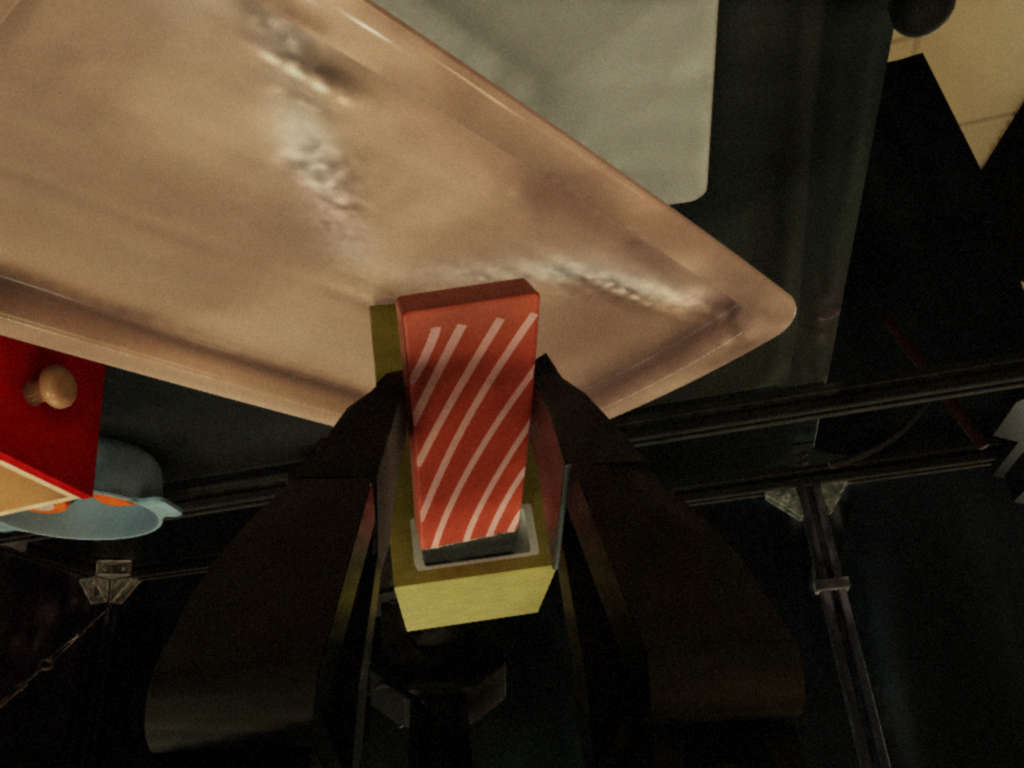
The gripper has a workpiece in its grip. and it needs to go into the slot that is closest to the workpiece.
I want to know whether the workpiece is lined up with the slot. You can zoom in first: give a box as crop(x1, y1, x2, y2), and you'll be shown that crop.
crop(280, 240, 680, 640)
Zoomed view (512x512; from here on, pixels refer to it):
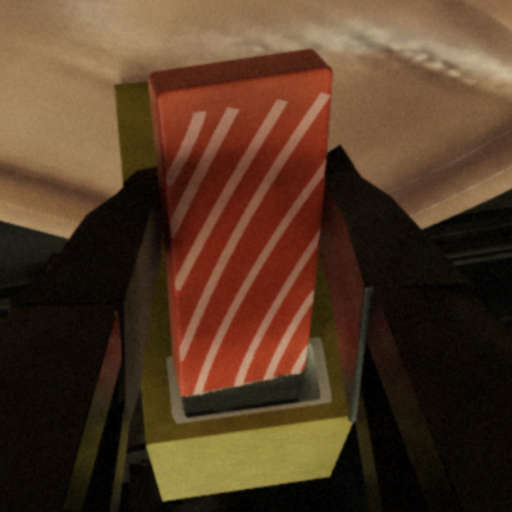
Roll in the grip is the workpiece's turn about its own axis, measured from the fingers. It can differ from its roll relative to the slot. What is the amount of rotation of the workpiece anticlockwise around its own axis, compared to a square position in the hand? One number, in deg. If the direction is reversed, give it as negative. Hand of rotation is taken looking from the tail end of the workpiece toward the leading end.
12
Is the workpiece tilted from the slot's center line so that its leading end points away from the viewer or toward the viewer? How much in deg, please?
13° toward
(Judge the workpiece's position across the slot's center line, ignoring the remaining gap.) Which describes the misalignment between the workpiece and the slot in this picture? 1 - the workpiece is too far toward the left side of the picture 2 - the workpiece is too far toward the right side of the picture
1
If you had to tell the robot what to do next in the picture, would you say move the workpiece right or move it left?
I'd say move it right.
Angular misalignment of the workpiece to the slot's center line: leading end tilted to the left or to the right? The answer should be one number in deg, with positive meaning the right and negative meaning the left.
1
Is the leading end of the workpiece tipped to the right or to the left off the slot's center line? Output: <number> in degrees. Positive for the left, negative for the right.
-1
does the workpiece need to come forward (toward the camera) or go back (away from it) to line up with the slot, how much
forward, 1.5 mm
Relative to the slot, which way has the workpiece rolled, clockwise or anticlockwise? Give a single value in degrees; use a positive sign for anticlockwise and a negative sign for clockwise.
5
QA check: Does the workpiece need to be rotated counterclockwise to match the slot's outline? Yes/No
No
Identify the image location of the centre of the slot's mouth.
[248, 379]
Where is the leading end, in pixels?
[238, 366]
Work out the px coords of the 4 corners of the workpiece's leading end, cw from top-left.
[172, 360], [294, 335], [305, 372], [180, 399]
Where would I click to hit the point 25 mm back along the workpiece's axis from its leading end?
[239, 292]
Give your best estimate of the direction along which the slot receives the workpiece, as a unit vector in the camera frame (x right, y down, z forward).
[-0.06, 0.46, 0.88]
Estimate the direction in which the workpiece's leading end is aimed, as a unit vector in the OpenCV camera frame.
[-0.05, 0.65, 0.76]
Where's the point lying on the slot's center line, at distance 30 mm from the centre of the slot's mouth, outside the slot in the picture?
[252, 327]
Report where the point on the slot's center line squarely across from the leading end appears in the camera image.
[249, 374]
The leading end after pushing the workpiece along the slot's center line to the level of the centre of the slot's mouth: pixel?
[238, 371]
